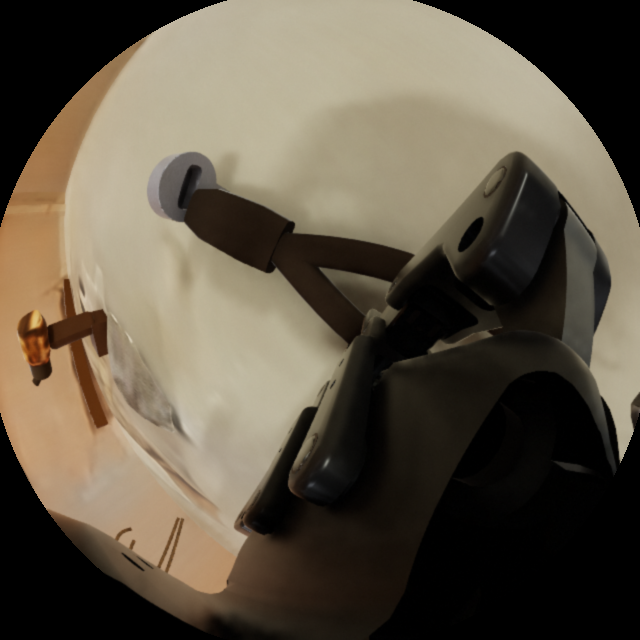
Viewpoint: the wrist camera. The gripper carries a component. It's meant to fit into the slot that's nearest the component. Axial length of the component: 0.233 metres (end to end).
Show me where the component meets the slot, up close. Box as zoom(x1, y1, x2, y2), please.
zoom(170, 110, 380, 320)
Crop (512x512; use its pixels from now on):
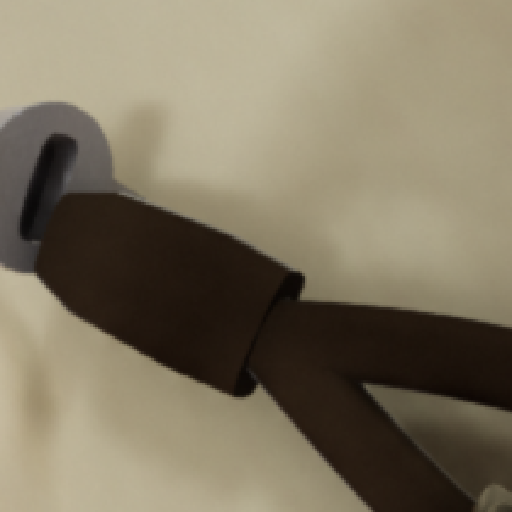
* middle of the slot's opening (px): (48, 188)
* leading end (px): (59, 236)
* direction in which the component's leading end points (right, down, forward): [-0.87, -0.48, 0.13]
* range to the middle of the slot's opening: 18.5 cm
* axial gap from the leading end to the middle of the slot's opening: 4.2 mm
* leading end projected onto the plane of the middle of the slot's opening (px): (52, 235)
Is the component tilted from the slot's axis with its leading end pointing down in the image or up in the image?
up
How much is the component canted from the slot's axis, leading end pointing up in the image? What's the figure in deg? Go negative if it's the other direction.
+7.0
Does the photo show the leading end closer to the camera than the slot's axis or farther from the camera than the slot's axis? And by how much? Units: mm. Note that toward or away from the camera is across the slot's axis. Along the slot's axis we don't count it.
5.6 mm farther
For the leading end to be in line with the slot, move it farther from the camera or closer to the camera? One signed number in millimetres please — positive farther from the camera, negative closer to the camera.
-5.6
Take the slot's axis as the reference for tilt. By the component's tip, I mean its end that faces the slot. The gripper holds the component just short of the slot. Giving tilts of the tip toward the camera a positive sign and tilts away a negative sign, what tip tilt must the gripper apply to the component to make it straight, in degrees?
-3.9°
